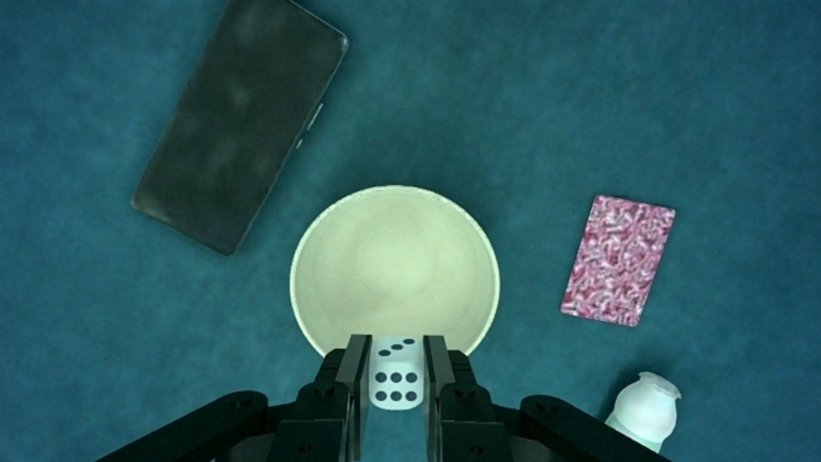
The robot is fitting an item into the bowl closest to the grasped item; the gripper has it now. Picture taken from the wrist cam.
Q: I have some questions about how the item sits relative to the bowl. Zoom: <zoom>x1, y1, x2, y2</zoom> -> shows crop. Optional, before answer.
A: <zoom>220, 42, 640, 462</zoom>
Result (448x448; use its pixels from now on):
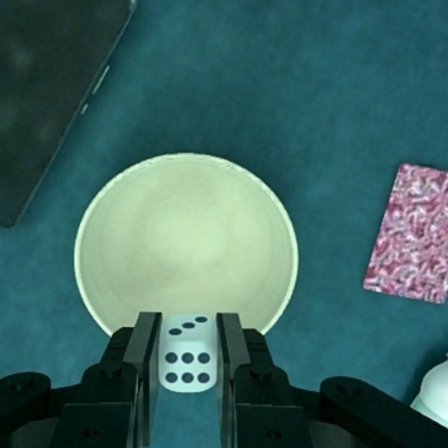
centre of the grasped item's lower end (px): [188, 336]
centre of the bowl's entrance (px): [186, 264]
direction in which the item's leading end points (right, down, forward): [-0.03, -0.26, 0.97]
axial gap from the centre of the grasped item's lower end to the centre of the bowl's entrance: 95.3 mm
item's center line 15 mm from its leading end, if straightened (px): [187, 361]
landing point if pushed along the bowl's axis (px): [190, 242]
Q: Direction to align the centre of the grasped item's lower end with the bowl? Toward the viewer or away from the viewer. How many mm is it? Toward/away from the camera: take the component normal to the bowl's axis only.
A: away, 12.0 mm
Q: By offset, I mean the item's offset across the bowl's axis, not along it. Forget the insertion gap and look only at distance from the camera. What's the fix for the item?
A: Move it away from the camera.
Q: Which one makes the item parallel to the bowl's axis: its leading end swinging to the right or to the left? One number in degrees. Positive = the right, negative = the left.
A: 1
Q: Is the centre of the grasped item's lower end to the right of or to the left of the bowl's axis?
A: right
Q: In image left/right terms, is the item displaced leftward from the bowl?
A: No
